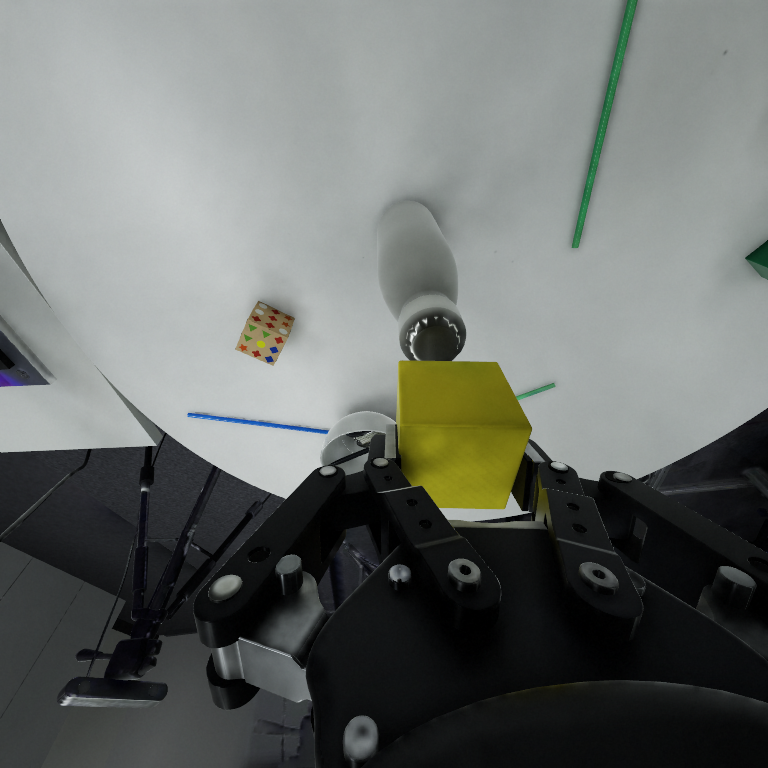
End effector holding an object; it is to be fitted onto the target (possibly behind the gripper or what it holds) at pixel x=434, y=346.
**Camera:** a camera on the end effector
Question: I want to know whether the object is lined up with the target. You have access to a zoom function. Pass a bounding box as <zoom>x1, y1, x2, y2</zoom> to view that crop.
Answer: <zoom>320, 300, 570, 550</zoom>
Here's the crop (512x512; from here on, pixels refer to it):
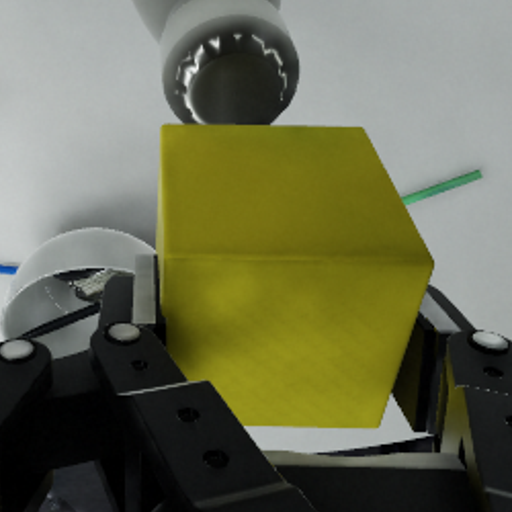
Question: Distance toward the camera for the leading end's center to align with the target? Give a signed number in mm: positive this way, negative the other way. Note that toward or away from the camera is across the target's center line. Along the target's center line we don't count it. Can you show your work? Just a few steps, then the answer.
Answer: Leading end at (251, 204), target at (234, 94)
Gap along the axis ≈ 42.2 mm
Pushed straight on, it lands at (230, 112)
Its miss has a component of 16.7 px away from the camera
Scale that way ≈ 2.67 px/mm
Offset = 16.7 / 2.67 = 6.3 mm
Final answer: 6.3
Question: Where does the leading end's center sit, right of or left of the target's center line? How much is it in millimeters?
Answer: left, 2.5 mm
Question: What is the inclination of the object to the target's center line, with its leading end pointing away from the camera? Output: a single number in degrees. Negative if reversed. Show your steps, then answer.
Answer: Leading end at (251, 204)
50 mm back along its center line: (283, 352)
If it were straight, that would be at (289, 368)
The difference has a component of 16.4 px toward the camera
At about 2.87 px/mm, that's 16.4 / 2.87 = 5.7 mm
Its tail end leans asin(5.7 / 50) = 7° that way, so its leading end points away from the camera
Final answer: 7
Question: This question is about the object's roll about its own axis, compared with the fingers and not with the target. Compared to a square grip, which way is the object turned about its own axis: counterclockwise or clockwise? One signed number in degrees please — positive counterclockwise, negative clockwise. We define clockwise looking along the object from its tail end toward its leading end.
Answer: -1
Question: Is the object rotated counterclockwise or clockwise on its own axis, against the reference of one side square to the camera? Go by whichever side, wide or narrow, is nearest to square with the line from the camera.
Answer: clockwise
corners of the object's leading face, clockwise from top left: (160, 120), (364, 124), (330, 276), (155, 273)
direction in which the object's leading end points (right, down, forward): [0.02, -0.55, 0.83]
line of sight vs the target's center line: 34 degrees
